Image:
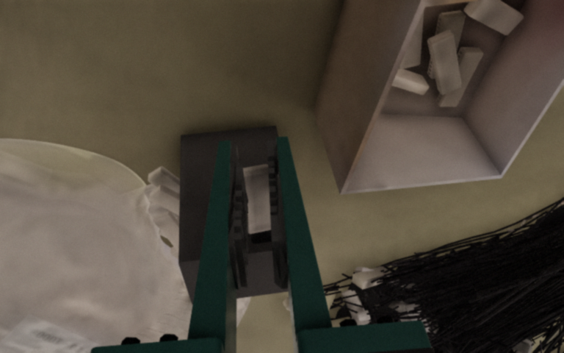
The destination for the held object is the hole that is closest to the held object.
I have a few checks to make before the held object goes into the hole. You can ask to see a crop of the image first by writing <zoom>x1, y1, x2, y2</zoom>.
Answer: <zoom>180, 160, 290, 270</zoom>
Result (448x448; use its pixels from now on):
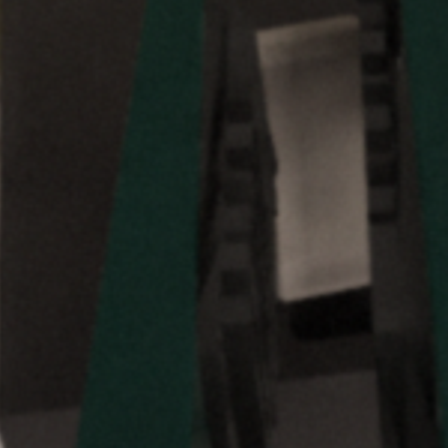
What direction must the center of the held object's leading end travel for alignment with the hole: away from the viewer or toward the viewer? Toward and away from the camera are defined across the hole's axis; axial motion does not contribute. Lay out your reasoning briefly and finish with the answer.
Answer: Leading end at [323, 277], hole at [345, 308]
Gap along the axis ≈ 1.3 mm
Pushed straight in, it lands at [324, 285]
Its miss has a component of 25.2 px away from the viewer
Scale that way ≈ 7.97 px/mm
Offset = 25.2 / 7.97 = 3.2 mm
Answer: toward
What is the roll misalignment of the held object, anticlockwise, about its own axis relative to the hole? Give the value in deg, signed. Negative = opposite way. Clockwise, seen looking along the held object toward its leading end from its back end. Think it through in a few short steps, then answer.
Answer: Across its leading end, its midline runs from [273, 287] to [373, 267]
Matched to the hole, that would run from [273, 283] to [374, 271]
So it's rolled about 7° anticlockwise
Answer: +7
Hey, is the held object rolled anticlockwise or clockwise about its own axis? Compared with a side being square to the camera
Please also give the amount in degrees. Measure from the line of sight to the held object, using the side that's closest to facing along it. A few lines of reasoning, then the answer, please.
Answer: Across its leading end, its midline runs from [273, 287] to [373, 267]
Square to the camera, that would run from [272, 281] to [374, 274]
So it's rolled about 10° anticlockwise
Answer: 10 deg anticlockwise
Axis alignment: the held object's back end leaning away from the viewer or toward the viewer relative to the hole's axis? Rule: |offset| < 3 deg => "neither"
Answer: away
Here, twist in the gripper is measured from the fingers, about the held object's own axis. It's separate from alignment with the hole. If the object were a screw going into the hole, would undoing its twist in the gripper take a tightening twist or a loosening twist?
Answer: It would take a tightening twist of 11 degrees.
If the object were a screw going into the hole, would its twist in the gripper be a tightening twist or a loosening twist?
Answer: It would be a loosening twist of 11 degrees.
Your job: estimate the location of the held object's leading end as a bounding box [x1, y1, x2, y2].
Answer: [268, 248, 380, 307]
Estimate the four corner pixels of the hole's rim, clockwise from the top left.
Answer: [285, 289], [396, 275], [405, 328], [292, 342]
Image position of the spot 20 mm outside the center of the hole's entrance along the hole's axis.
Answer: [337, 183]
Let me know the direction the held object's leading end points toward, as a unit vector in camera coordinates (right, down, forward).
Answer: [0.01, 0.75, 0.66]
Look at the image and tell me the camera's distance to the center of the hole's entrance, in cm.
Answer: 18.6 cm
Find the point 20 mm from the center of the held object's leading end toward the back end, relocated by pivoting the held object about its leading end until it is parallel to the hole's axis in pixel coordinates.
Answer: [314, 150]
